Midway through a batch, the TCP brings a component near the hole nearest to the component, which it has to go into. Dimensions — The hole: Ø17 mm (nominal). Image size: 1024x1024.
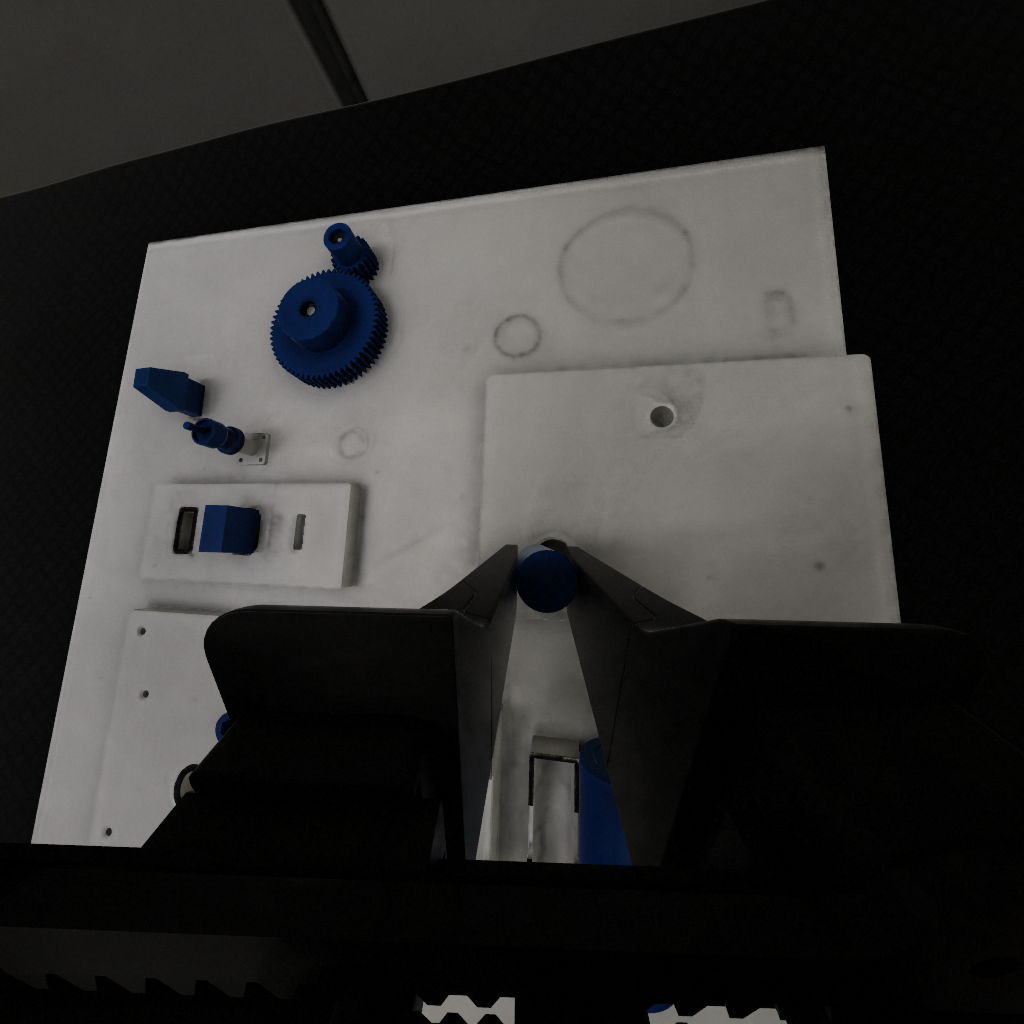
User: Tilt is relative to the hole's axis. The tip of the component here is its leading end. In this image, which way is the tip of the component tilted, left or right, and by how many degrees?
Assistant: Left, 8 degrees

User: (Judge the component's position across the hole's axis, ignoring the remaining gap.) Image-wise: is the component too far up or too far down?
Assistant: Too far down

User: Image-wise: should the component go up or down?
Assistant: Up

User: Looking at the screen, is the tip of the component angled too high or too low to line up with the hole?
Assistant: Too high

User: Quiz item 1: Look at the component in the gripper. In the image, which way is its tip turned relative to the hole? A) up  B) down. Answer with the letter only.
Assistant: A

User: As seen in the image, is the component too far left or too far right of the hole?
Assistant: Too far left

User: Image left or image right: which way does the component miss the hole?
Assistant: Image left

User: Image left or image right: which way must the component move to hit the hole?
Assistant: Image right
